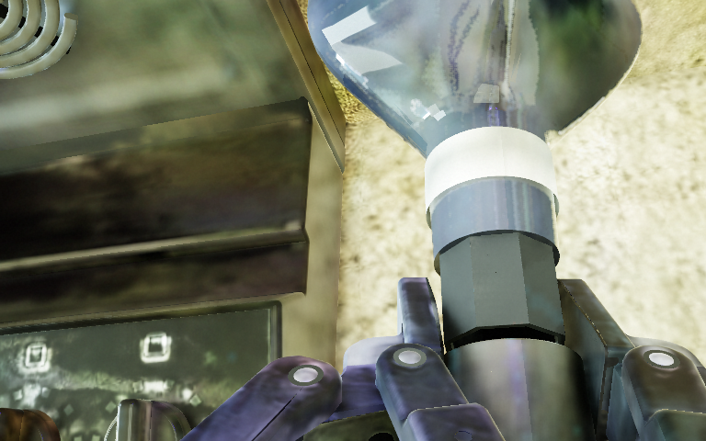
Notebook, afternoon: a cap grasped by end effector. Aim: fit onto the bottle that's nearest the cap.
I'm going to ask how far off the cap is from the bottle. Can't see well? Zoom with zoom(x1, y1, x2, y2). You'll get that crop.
zoom(430, 191, 680, 441)
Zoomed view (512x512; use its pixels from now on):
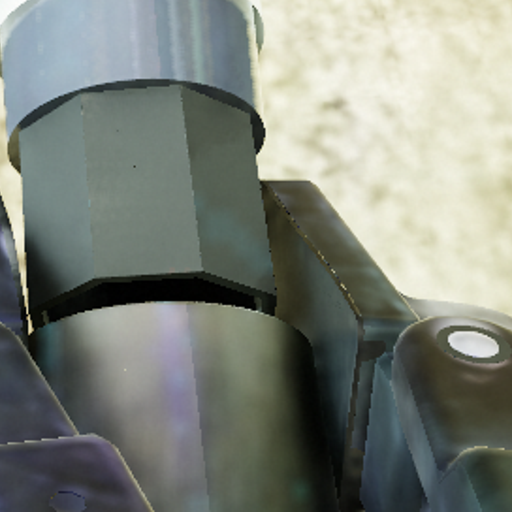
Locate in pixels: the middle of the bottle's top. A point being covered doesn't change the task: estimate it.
(151, 322)
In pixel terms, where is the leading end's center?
(154, 363)
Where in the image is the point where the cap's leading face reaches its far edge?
(160, 417)
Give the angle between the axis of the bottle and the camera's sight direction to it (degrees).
68°
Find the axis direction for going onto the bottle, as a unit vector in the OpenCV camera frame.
[0.02, -0.84, 0.54]
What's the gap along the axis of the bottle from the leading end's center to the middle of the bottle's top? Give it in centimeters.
0.33 cm
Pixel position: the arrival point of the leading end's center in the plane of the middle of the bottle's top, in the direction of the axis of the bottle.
(151, 334)
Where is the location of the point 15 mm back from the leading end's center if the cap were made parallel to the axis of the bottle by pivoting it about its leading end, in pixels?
(169, 507)
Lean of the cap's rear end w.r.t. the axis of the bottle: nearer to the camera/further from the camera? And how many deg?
Nearer, 2°
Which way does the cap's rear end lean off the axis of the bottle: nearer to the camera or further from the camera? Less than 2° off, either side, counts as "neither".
neither
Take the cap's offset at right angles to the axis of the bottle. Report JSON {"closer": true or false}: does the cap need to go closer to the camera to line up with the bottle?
{"closer": true}
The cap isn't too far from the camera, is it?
Yes, it is.
